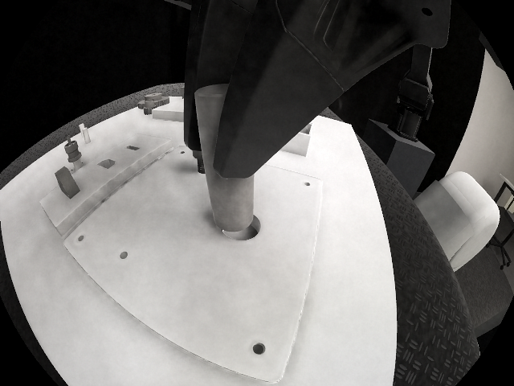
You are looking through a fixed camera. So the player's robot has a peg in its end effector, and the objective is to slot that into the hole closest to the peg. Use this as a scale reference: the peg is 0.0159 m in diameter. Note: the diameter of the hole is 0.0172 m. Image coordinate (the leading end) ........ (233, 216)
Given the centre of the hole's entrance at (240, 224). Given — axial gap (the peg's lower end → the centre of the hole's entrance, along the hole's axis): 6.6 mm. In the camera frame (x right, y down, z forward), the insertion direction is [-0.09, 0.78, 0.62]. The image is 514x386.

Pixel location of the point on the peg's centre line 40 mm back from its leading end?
(226, 120)
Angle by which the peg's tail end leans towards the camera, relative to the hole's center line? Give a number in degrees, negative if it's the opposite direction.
3
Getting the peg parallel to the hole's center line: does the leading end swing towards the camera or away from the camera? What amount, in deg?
towards, 3 degrees
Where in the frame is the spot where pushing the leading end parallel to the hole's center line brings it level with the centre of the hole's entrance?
(233, 227)
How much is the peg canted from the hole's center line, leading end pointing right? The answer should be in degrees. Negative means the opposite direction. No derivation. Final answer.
4
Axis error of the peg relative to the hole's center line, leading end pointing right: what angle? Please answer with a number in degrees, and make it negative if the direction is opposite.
4
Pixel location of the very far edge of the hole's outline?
(240, 210)
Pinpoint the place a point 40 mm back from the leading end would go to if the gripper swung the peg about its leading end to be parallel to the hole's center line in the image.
(235, 117)
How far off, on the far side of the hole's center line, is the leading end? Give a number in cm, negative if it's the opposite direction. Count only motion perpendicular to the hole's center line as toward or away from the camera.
-0.18
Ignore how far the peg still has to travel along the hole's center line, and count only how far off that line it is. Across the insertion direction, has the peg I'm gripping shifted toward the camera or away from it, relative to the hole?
It has shifted toward the camera.
